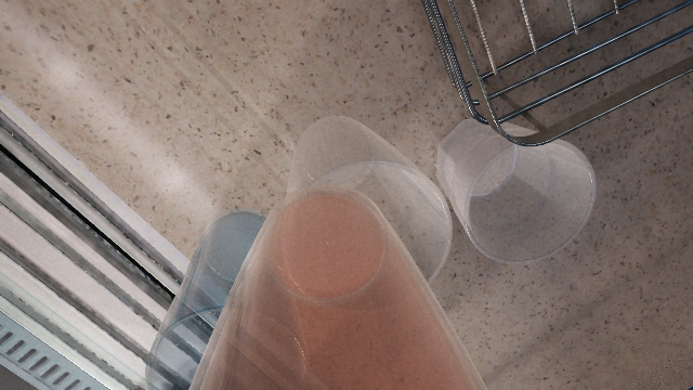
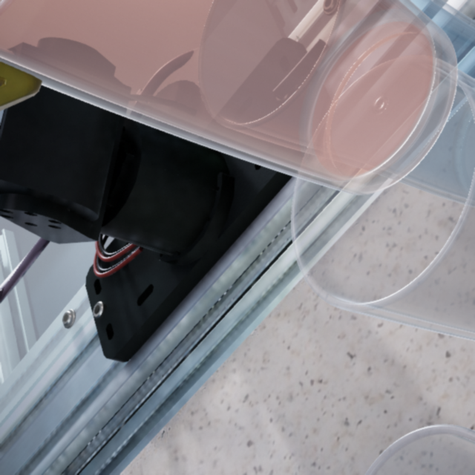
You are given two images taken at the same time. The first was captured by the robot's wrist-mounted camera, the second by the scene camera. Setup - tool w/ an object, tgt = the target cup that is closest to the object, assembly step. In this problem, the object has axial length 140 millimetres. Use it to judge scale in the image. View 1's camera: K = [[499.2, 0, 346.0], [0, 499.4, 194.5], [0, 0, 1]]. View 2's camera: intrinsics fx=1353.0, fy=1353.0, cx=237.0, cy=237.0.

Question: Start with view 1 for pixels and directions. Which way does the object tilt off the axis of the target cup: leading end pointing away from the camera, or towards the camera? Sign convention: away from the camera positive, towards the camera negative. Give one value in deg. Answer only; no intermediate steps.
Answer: +1.3

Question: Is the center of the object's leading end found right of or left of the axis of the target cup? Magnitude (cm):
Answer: Left, 1.96 cm

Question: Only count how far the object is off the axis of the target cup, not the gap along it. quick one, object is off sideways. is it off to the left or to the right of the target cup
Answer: to the left

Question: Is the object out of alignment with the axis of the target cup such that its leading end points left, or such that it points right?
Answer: Right

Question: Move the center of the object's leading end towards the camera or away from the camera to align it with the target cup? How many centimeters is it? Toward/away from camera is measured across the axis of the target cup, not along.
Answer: Away, 1.01 cm

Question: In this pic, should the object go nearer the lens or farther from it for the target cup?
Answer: Farther
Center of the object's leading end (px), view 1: (325, 241)
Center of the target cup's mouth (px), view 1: (369, 242)
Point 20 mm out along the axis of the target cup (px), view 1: (377, 263)
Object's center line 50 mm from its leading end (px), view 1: (329, 303)
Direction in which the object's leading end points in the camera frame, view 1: [-0.07, -0.38, 0.92]
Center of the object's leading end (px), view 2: (388, 108)
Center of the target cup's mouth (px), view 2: (379, 180)
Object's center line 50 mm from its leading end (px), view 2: (268, 40)
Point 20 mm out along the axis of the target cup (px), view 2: (332, 160)
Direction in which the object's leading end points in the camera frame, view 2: [0.75, 0.34, 0.56]
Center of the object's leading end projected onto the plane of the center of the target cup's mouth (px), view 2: (398, 113)
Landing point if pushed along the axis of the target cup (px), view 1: (324, 236)
